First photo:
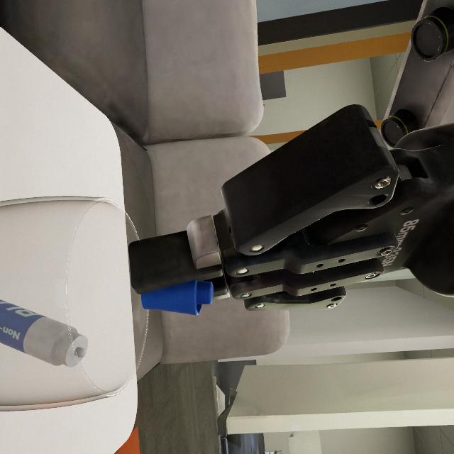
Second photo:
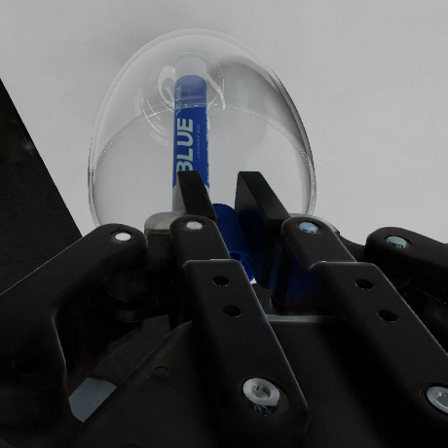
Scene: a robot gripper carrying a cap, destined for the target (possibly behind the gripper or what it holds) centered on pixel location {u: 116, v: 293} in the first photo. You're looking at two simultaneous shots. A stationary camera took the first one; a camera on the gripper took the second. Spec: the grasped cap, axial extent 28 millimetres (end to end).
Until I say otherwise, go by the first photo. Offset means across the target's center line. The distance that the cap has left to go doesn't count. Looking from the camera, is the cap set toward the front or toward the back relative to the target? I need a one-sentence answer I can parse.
It is set toward the back.
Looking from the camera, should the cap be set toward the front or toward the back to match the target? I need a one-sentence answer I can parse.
It should be set toward the front.
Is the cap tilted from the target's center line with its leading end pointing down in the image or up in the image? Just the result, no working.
up
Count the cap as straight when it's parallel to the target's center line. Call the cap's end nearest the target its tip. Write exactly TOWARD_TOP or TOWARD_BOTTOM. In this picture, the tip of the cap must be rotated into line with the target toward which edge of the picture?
TOWARD_BOTTOM
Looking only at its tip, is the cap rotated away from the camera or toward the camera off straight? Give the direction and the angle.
Toward the camera, 3°
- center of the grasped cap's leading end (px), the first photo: [146, 290]
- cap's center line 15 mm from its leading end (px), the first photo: [180, 292]
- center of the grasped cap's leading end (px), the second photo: [214, 220]
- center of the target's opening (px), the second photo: [198, 204]
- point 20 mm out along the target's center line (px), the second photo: [200, 240]
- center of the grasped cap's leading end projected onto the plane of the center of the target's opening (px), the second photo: [212, 201]
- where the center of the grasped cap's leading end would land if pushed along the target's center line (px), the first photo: [121, 293]
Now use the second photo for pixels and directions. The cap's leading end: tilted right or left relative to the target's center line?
left
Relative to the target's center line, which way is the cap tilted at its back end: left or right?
right
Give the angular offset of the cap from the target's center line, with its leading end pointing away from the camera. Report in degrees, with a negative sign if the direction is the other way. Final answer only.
-6
